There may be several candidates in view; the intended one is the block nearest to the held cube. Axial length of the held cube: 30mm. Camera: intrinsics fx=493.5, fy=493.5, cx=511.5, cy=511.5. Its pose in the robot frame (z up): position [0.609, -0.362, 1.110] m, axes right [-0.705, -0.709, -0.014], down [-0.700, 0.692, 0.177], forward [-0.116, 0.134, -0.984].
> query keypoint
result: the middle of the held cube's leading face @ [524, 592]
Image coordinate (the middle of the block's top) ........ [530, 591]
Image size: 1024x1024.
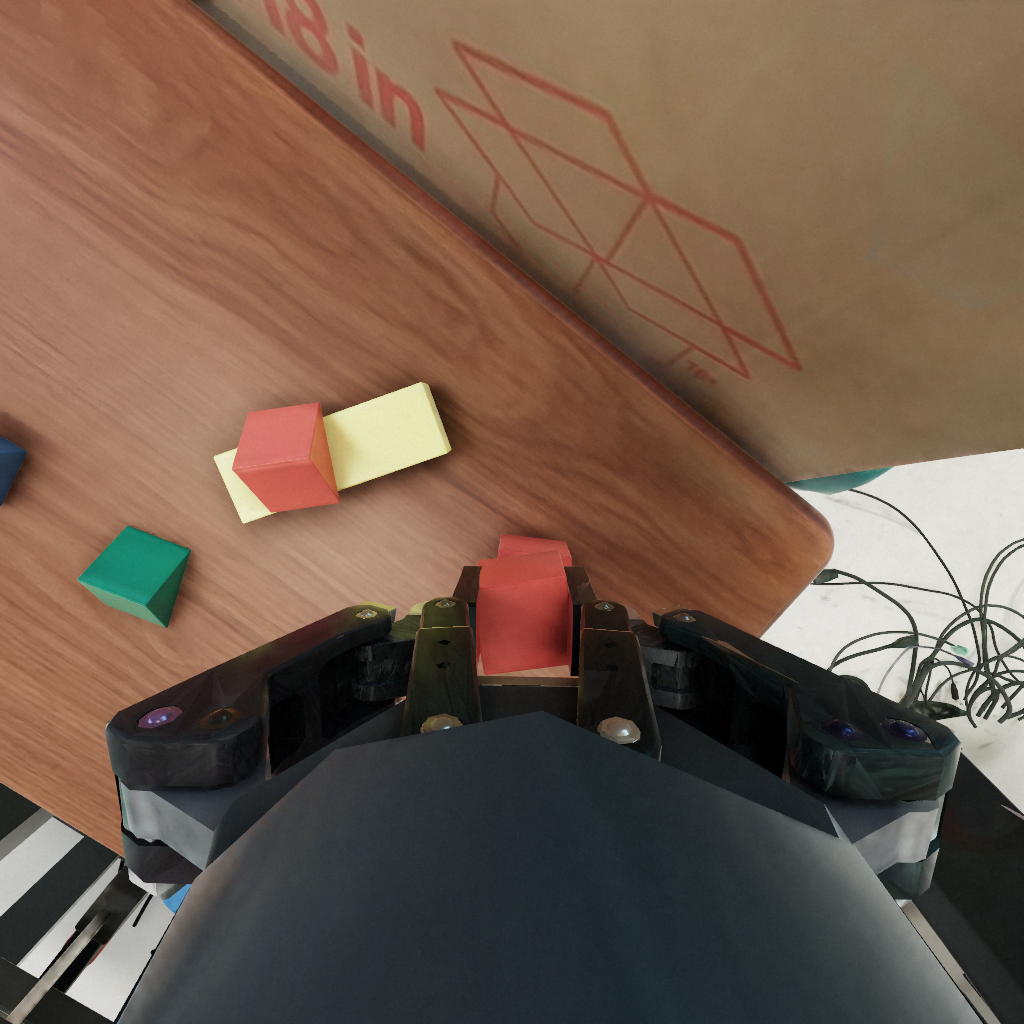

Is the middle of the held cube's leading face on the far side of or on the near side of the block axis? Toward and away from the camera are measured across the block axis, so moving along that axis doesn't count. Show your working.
Leading end at [524, 592], block at [530, 591]
Gap along the axis ≈ 10.9 mm
Pushed straight on, it lands at [523, 583]
Its miss has a component of 8.2 px to the near side
Scale that way ≈ 2.49 px/mm
Offset = 8.2 / 2.49 = 3.3 mm
=> Near side

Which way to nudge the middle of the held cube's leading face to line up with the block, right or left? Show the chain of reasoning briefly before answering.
Leading end at [524, 592], block at [530, 591]
Gap along the axis ≈ 10.9 mm
Pushed straight on, it lands at [523, 583]
Its miss has a component of 6.4 px left
Scale that way ≈ 2.61 px/mm
Offset = 6.4 / 2.61 = 2.5 mm
=> Right

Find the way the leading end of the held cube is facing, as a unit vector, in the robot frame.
[0.01, -0.01, -1.00]

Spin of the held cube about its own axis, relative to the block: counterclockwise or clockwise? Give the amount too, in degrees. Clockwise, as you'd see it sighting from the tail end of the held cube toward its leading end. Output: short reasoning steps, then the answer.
Across its leading end, its midline runs from [483, 598] to [564, 587]
Matched to the block, that would run from [483, 587] to [564, 597]
So it's rolled about 15° counterclockwise
=> Counterclockwise, 15 degrees

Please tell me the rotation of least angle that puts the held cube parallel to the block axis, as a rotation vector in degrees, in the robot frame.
[1, 1, 0]

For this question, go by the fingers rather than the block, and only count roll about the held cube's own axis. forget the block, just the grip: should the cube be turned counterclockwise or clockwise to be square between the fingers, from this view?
clockwise

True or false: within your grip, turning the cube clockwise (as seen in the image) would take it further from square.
False

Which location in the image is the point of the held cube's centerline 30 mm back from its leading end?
[524, 627]

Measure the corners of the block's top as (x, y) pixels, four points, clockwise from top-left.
[497, 549], [573, 558], [562, 631], [488, 622]

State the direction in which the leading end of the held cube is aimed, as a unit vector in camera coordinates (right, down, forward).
[0.01, -0.19, 0.98]

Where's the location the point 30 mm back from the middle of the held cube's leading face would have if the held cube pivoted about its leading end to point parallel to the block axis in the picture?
[525, 626]

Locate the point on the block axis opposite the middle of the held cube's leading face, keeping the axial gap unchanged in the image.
[531, 601]
